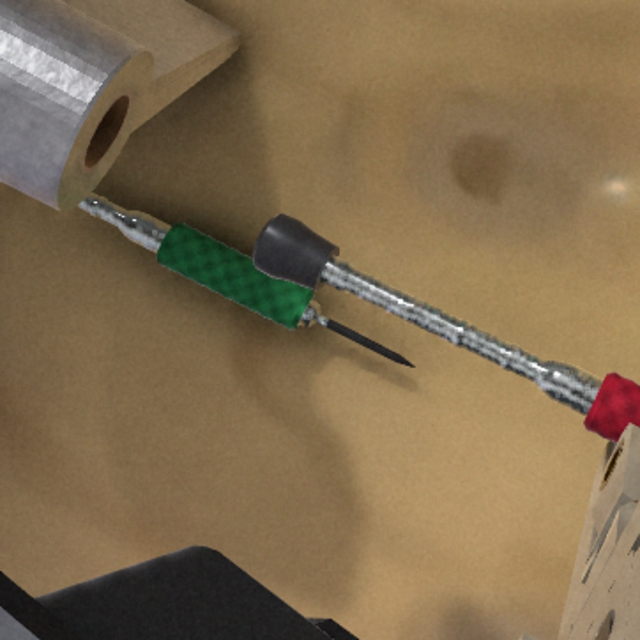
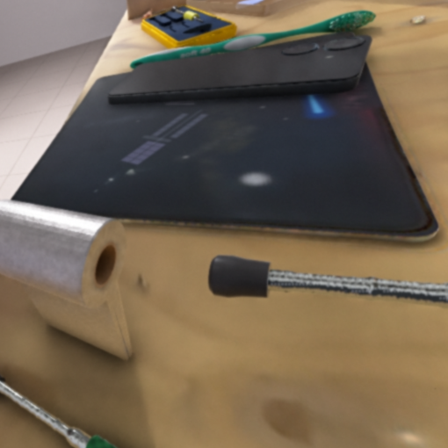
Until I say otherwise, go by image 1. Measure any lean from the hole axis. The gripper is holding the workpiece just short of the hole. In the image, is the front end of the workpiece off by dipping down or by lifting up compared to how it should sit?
down

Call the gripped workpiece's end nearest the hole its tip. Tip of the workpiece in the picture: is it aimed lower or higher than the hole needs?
lower

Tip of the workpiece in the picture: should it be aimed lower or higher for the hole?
higher

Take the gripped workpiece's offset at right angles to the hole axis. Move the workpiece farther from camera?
Yes

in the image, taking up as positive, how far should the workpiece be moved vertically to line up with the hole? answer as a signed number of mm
+3.1 mm

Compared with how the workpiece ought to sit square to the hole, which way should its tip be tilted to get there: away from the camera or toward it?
Toward it

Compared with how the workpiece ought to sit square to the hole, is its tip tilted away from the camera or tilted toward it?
Away from the camera
